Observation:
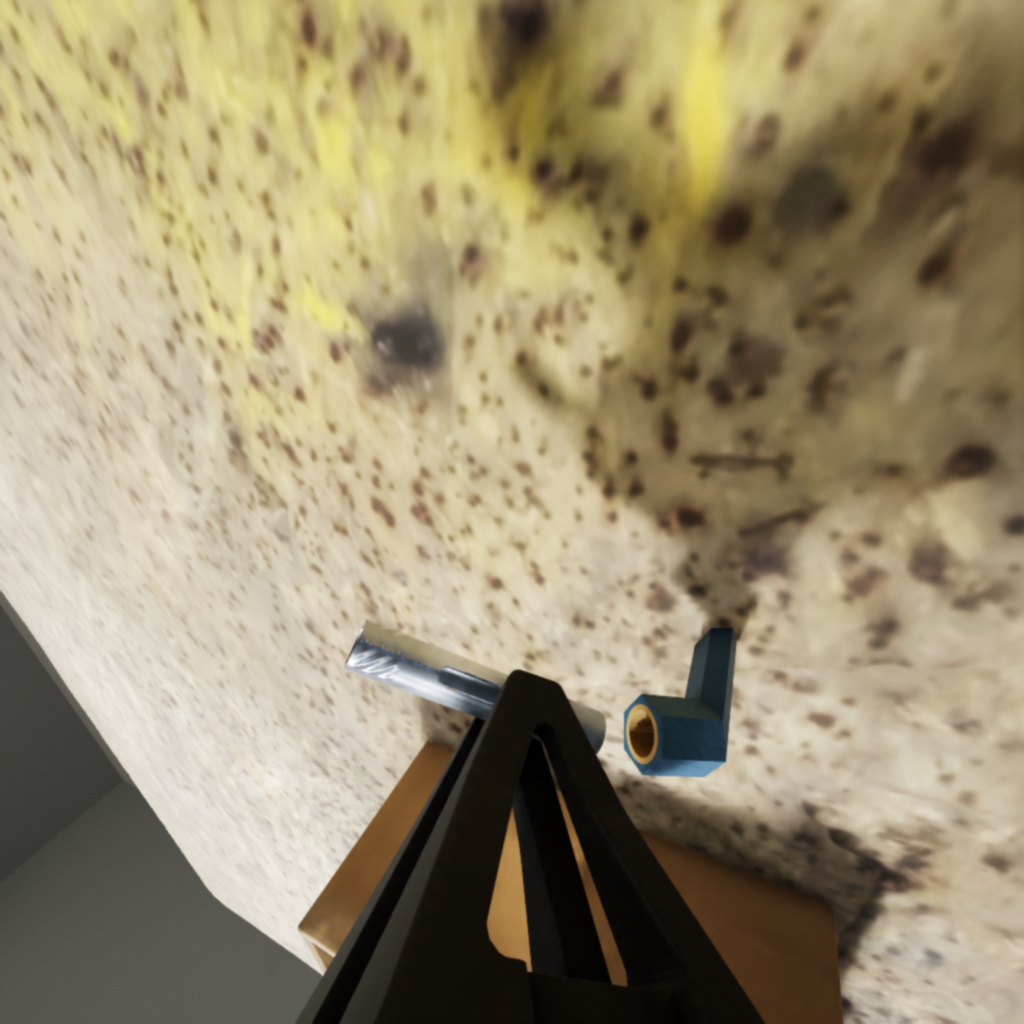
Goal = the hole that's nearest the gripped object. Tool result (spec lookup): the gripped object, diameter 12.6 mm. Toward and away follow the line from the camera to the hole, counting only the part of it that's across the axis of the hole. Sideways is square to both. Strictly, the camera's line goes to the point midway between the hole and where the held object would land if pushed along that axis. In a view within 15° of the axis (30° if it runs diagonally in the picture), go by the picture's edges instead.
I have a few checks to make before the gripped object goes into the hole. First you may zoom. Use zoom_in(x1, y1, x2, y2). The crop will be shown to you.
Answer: zoom_in(430, 540, 740, 850)
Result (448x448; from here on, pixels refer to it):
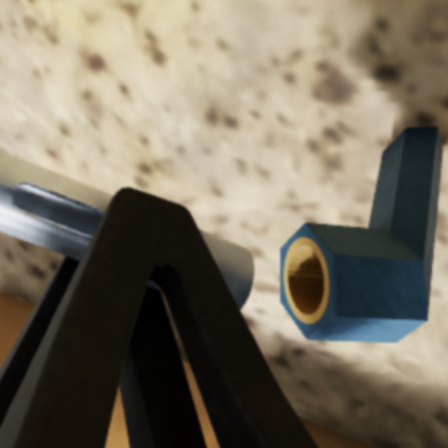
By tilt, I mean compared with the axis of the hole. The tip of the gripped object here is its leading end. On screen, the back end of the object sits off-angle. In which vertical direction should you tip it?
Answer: Down
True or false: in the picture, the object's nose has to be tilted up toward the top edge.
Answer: True
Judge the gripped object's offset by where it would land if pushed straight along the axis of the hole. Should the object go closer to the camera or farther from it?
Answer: Farther
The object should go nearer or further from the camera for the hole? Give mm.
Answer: Further, 6.4 mm.
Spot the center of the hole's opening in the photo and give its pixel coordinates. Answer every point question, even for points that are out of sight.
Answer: (305,279)
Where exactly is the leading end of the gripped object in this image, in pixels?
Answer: (235,280)
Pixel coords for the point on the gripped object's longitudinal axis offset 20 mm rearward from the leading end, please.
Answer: (145,245)
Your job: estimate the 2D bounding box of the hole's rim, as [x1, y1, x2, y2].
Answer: [287, 245, 324, 314]
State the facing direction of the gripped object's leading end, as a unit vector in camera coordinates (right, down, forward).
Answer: [0.88, 0.42, 0.22]
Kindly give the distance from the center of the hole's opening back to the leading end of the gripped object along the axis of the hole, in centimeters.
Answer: 2.00
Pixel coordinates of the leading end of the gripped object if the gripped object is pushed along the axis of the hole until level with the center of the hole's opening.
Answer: (323,285)
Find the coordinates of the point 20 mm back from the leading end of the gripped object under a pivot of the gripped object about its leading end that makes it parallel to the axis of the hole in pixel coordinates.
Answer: (138,274)
